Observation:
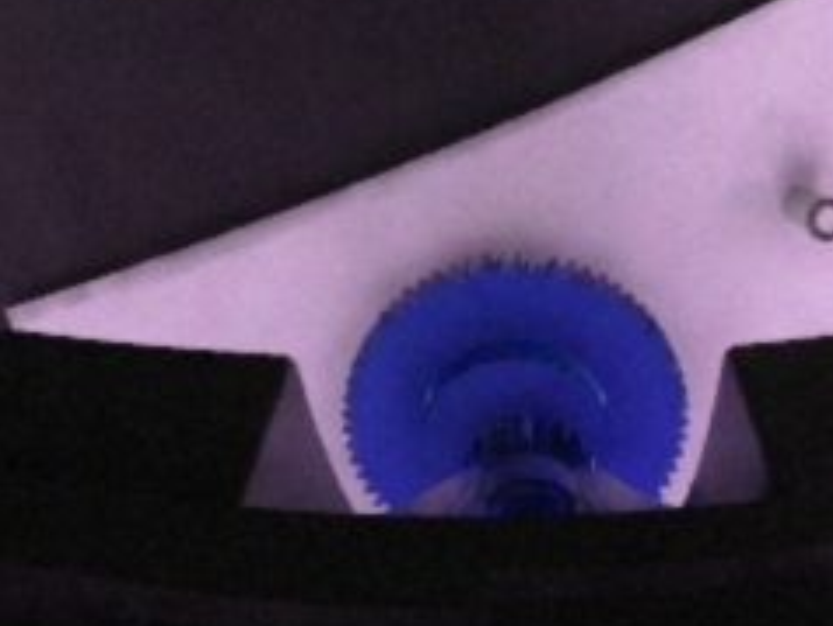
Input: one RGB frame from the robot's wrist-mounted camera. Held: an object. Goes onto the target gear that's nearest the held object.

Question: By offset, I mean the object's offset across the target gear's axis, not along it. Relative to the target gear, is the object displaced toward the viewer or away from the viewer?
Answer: Away from the viewer

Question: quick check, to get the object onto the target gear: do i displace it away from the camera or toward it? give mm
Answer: toward the camera, 4 mm
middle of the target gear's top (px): (515,445)
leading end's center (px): (528,468)
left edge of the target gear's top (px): (416,445)
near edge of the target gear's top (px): (514,356)
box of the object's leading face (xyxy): [462, 411, 593, 523]
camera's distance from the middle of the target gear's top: 18.4 cm
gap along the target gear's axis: 2 mm
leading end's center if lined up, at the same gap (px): (515,449)
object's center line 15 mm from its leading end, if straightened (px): (528,504)
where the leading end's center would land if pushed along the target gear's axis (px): (527,465)
